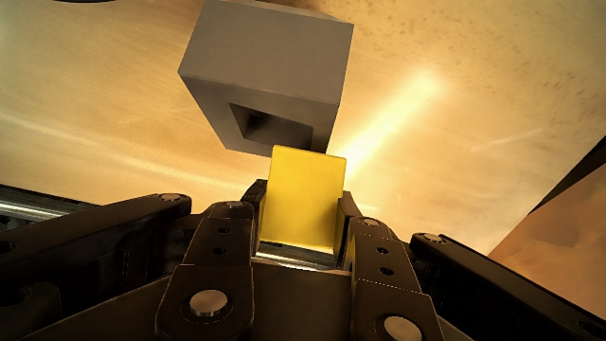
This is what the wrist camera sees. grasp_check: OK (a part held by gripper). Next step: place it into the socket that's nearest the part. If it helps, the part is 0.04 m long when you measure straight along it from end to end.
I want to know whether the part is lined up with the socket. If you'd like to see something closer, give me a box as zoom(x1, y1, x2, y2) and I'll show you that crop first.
zoom(120, 20, 410, 310)
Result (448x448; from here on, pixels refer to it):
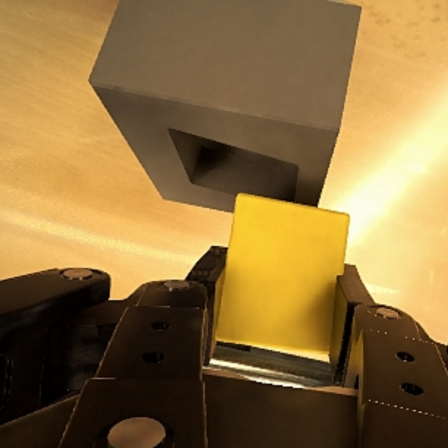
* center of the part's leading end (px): (293, 213)
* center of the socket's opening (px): (239, 175)
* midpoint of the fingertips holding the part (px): (281, 280)
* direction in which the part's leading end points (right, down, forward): [0.15, -0.98, 0.15]
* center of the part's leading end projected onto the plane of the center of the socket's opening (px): (296, 200)
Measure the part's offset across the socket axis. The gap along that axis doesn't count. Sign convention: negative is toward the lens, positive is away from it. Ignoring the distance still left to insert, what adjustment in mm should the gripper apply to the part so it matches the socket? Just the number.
-9
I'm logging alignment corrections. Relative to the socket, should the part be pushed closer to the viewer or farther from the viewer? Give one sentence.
It should be pushed closer to the viewer.
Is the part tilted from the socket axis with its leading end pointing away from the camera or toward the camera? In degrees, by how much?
toward, 9 degrees
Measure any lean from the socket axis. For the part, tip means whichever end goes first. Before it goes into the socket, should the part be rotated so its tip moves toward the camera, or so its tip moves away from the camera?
It should be rotated so its tip moves away from the camera.
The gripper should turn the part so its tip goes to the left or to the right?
So the tip goes to the right.
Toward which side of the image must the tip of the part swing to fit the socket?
Right
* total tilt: 9 degrees
